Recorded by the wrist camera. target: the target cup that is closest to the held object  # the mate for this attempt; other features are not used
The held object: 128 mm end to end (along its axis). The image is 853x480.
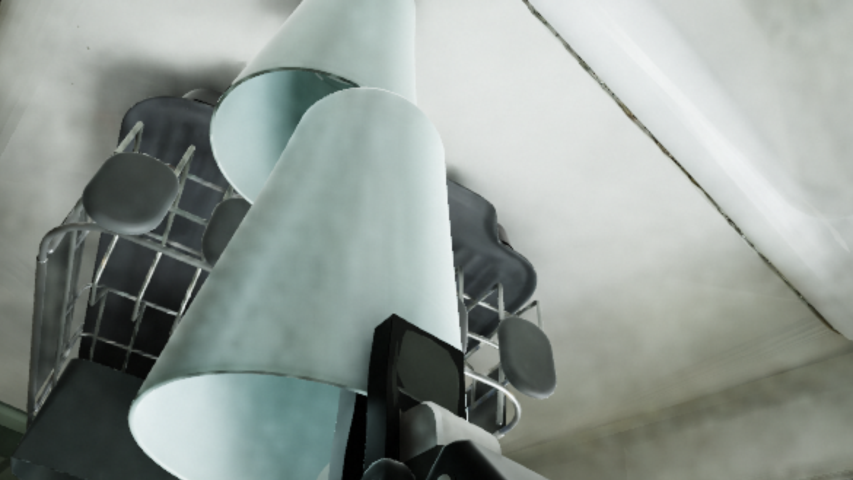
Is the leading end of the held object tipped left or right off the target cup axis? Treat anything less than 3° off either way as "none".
none

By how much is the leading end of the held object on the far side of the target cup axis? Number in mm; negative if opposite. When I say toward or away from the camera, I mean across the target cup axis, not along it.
-24.9

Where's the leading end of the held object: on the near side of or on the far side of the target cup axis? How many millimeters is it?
near side, 24.9 mm

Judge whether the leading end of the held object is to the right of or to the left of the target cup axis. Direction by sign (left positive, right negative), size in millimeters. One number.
-20.3

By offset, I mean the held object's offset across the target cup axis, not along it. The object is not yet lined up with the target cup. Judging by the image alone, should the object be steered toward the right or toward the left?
Toward the left

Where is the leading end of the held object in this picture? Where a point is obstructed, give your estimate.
x=371, y=147

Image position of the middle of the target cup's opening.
x=313, y=159

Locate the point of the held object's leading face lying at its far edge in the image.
x=353, y=195

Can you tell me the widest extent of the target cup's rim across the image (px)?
207 px

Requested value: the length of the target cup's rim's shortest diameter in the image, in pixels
151 px

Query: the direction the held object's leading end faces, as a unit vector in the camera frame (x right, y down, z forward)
[0.12, -0.75, 0.65]

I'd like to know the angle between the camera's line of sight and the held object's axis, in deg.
40°

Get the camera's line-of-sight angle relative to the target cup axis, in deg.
43°

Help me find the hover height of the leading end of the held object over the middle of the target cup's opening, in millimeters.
9.7 mm

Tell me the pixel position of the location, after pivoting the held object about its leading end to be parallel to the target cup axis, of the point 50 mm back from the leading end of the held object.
x=345, y=241

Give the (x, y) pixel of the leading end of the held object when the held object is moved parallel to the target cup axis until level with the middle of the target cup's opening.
x=375, y=131
